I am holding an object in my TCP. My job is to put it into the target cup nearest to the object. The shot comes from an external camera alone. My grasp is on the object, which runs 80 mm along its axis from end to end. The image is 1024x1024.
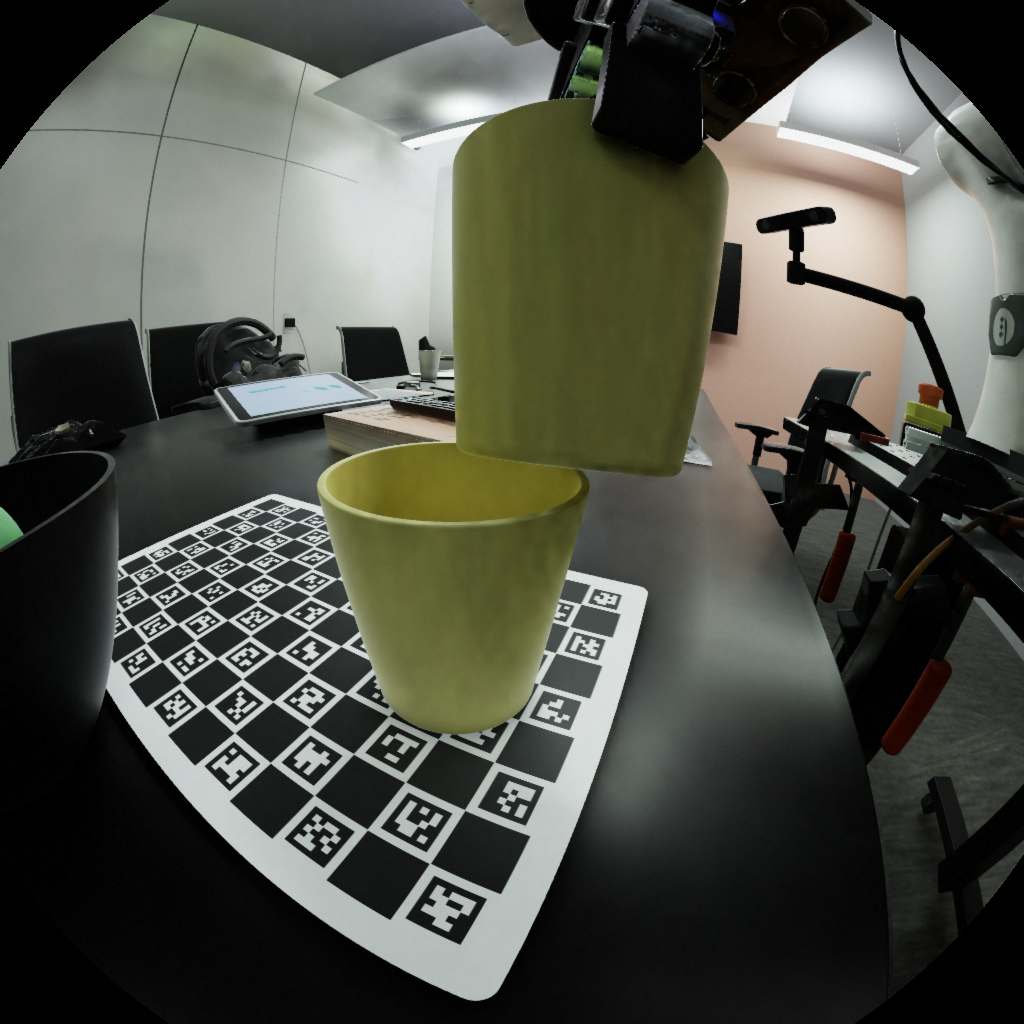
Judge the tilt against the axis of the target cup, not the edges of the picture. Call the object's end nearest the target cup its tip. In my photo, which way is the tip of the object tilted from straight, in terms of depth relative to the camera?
Toward the camera
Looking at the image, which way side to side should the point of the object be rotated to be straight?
Right
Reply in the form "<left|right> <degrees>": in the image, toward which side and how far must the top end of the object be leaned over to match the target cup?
left 3
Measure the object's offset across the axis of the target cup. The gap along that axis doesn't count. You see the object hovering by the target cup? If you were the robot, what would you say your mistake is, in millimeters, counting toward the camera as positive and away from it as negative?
+11.0 mm
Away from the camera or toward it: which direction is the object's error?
Toward the camera.
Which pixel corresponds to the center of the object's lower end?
[568, 462]
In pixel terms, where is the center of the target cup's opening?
[453, 470]
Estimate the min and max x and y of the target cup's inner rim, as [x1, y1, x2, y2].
[325, 442, 580, 521]
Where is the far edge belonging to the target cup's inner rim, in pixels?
[466, 442]
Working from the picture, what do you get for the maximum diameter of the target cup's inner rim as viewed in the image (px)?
254 px
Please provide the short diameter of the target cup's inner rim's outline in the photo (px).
78 px
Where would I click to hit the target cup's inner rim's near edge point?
[430, 521]
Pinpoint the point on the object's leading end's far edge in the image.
[555, 457]
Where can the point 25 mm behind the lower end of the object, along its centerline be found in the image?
[577, 367]
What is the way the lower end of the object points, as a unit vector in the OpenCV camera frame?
[-0.10, 0.98, 0.17]
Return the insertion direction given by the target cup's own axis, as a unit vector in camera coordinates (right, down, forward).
[-0.05, 0.93, 0.37]
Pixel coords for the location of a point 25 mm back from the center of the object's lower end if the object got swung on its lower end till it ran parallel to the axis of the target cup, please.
[576, 365]
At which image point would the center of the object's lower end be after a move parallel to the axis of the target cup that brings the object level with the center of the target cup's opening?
[565, 488]
